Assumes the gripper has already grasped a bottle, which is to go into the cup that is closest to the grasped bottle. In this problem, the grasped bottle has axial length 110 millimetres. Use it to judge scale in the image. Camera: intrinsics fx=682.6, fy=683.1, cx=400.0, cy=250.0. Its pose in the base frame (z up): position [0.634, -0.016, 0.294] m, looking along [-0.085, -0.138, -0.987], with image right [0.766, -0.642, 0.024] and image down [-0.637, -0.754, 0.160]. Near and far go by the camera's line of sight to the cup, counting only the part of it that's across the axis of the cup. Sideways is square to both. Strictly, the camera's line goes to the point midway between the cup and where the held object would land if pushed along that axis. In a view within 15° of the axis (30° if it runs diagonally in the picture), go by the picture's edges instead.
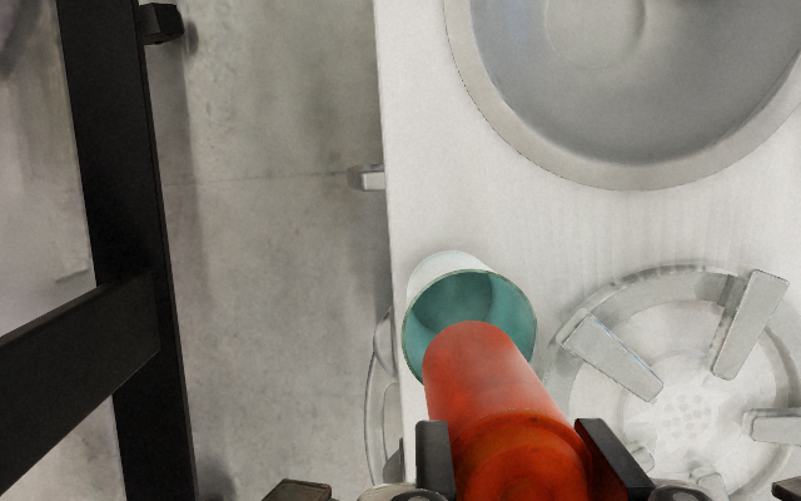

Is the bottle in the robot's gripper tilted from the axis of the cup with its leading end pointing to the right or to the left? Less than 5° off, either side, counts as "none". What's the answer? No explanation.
none

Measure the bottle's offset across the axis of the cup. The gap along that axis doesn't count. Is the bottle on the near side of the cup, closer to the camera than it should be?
No

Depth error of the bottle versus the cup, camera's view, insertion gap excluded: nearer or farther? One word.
farther

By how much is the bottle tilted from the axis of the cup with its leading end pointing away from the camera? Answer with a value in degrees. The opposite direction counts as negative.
0.7

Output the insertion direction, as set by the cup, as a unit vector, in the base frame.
[0.00, 0.00, -1.00]

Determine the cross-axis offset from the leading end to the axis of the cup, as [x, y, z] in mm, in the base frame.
[6.6, 8.6, 0.0]

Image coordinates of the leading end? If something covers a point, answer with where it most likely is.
[471, 367]

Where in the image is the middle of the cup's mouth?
[469, 336]

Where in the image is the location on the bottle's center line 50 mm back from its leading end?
[494, 426]

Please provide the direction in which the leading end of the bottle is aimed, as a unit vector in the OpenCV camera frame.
[-0.03, -0.15, 0.99]

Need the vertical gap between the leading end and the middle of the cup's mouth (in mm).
1 mm

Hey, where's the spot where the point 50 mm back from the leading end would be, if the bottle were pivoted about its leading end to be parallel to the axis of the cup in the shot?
[494, 428]

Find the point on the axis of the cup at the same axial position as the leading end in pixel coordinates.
[470, 337]
